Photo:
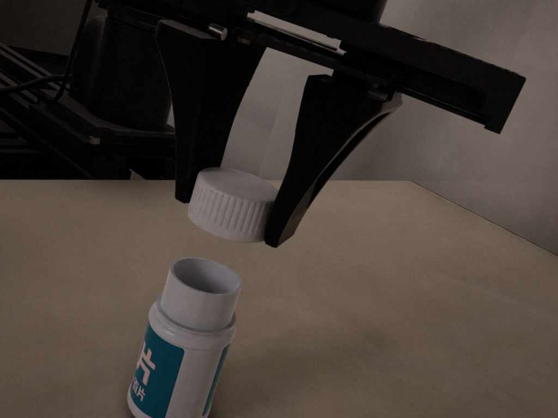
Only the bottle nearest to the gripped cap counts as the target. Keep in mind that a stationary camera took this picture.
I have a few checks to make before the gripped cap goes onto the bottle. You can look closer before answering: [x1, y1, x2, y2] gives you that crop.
[170, 120, 360, 310]
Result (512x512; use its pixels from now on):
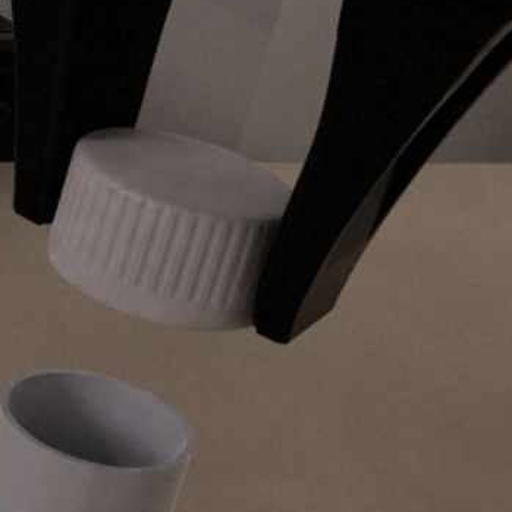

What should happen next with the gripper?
Move the gripped cap 2.8 mm left and 7.2 mm closer to the camera. Then push it straight on.
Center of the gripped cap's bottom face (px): [159, 277]
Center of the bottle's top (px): [98, 417]
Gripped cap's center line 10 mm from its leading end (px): [177, 218]
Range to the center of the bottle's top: 24.4 cm
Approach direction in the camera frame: [-0.30, 0.90, 0.32]
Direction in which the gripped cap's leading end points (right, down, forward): [-0.30, 0.90, 0.33]

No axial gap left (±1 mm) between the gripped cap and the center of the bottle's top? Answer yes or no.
No
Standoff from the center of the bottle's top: 22.5 mm
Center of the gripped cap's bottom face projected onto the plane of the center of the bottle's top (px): [121, 402]
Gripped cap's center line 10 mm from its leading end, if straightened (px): [177, 218]
